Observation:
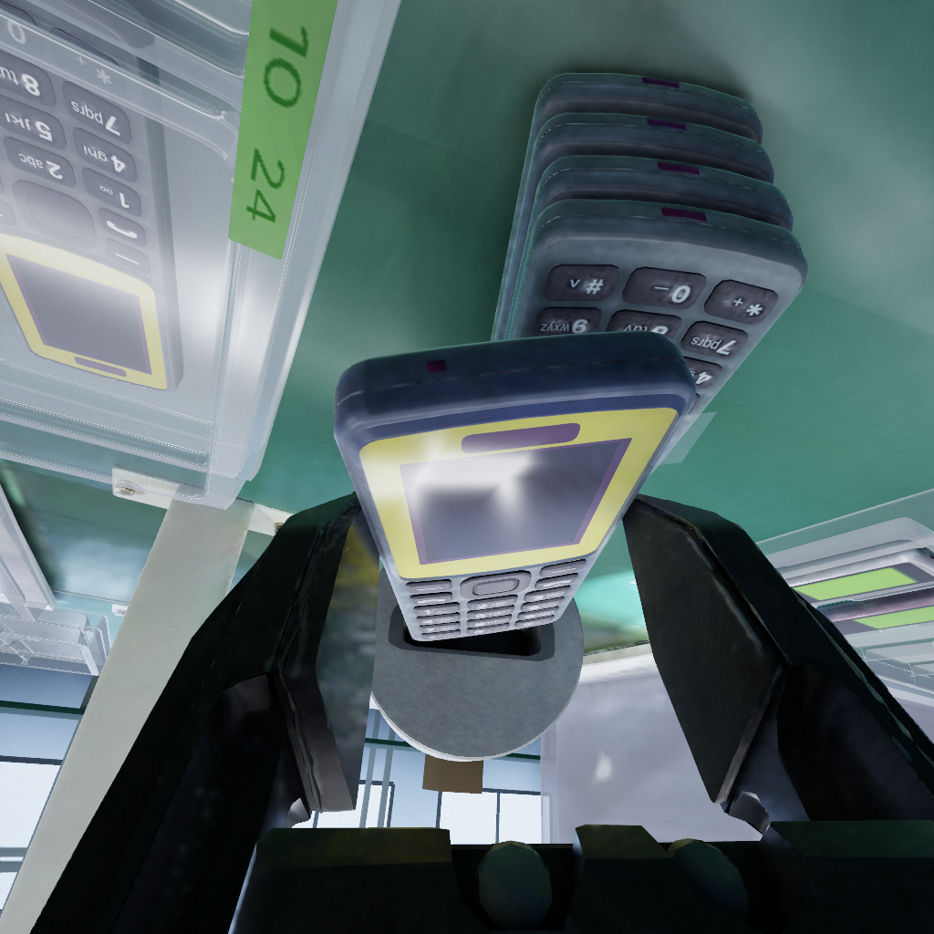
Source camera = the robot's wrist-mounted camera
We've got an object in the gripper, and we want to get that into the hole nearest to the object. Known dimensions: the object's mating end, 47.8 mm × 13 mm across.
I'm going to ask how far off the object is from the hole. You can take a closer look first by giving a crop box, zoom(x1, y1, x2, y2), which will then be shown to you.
zoom(290, 240, 730, 680)
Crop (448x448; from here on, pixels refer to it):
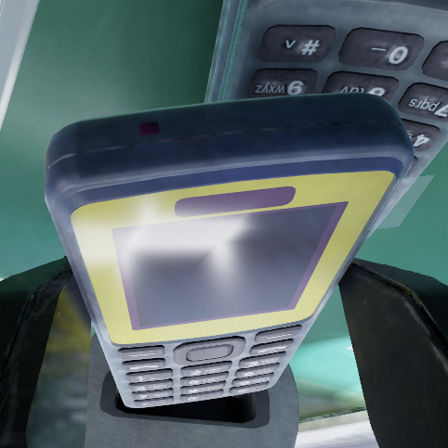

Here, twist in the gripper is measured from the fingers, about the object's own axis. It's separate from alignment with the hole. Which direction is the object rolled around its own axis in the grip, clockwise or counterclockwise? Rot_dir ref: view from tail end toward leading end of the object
counterclockwise

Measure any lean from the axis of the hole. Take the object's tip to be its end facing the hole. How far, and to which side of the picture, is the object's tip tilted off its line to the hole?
5° to the right

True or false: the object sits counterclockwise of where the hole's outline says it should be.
True.

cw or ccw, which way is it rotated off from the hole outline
ccw

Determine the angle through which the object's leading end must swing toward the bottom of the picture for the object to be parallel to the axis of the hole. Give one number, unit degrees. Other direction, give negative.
0

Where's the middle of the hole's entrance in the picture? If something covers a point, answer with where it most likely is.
(186,396)

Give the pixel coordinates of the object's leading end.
(197,385)

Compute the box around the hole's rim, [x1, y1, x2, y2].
[114, 371, 255, 423]

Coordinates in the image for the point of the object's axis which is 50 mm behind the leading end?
(204,332)

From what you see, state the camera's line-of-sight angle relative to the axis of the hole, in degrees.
14 deg

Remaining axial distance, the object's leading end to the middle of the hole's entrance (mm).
Unclear when looking along the axis: roughly 7 to 28 mm. A side view would help.

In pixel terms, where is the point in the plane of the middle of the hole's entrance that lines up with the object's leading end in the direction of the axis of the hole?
(191,397)

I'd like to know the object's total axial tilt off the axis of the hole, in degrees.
5 deg
